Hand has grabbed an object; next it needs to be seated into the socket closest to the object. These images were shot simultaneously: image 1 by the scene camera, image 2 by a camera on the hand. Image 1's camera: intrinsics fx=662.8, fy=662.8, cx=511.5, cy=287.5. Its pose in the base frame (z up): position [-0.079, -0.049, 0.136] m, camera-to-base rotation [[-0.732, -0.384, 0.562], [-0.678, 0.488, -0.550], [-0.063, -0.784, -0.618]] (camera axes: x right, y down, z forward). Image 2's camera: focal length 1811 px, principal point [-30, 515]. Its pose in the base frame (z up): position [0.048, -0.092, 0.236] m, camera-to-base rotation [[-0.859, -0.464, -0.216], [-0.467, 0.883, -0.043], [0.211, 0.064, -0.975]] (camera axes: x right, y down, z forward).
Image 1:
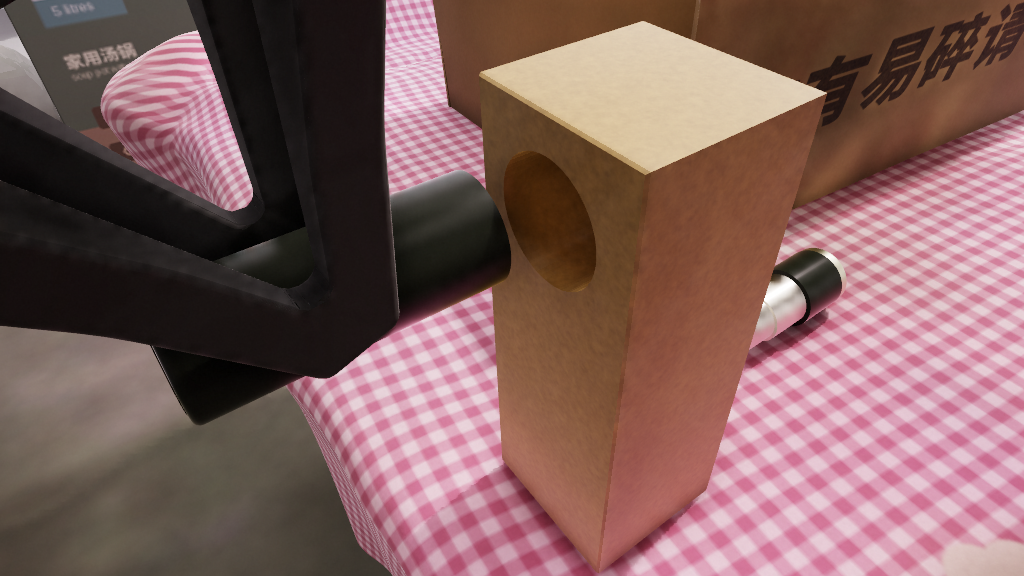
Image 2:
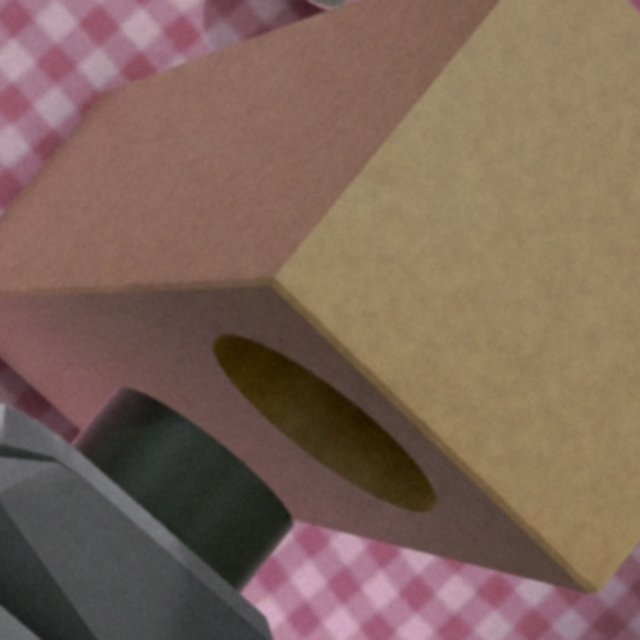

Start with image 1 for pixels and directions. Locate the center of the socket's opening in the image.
[546, 223]
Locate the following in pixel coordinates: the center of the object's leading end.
[476, 227]
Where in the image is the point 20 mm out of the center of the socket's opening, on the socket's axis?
[449, 267]
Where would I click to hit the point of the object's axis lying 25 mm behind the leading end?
[345, 283]
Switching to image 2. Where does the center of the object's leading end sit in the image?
[202, 458]
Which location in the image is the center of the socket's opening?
[321, 424]
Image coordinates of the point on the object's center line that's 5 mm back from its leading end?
[170, 499]
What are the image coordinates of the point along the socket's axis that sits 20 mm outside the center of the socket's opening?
[192, 585]
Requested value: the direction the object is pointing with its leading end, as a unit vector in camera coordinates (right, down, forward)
[0.63, -0.77, 0.09]
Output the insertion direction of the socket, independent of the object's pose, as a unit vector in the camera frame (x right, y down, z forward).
[0.63, -0.77, 0.09]
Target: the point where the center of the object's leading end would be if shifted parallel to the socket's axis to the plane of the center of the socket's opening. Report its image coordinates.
[269, 376]
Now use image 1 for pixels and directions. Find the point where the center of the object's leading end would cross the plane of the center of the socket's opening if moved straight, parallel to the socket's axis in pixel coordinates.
[523, 207]
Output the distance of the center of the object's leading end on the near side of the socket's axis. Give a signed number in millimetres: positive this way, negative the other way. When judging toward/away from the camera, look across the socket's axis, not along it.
-6
